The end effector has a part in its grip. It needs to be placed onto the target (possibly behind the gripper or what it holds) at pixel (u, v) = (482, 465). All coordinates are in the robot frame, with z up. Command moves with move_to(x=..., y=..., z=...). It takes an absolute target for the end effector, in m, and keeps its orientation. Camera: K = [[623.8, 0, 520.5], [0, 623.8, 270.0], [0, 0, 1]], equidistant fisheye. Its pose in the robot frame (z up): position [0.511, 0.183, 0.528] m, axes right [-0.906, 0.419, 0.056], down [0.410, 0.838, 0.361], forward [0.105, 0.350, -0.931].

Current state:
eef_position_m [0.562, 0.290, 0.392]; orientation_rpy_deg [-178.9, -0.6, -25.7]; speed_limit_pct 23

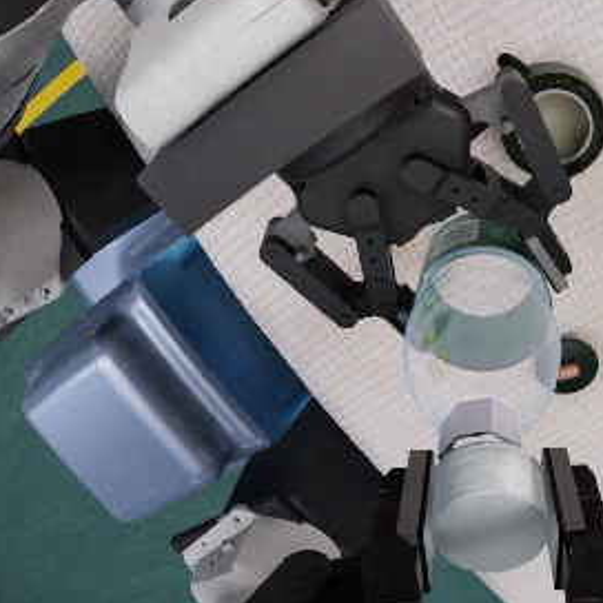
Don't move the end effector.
move_to(x=0.562, y=0.290, z=0.392)
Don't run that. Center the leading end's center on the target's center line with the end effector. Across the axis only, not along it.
move_to(x=0.563, y=0.287, z=0.392)
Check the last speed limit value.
23%
